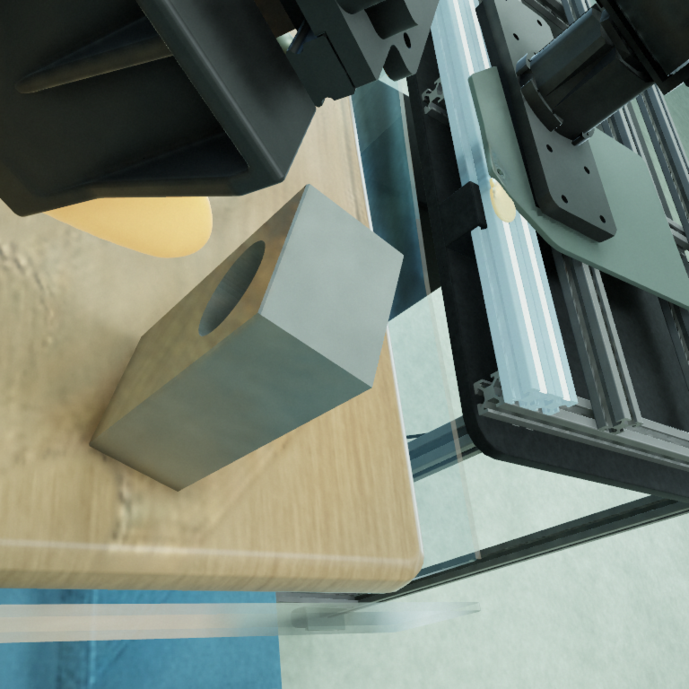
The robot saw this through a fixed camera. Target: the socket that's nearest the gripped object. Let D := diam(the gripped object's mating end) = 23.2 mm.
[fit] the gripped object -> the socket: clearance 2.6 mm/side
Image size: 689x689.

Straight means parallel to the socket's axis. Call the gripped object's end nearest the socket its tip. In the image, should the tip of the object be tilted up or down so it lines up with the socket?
up

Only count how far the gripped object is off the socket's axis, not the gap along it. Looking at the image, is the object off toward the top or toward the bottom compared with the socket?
It's off toward the top of the image.
